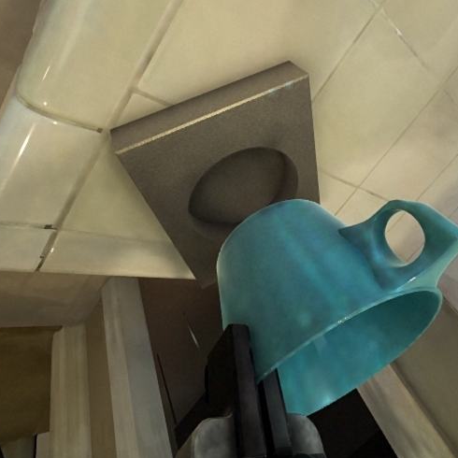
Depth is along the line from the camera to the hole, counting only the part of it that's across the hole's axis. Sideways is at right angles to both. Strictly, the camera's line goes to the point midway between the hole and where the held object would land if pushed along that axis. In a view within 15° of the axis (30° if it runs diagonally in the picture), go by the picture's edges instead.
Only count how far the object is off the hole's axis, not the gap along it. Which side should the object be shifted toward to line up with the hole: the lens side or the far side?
the far side
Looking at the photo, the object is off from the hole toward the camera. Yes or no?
Yes
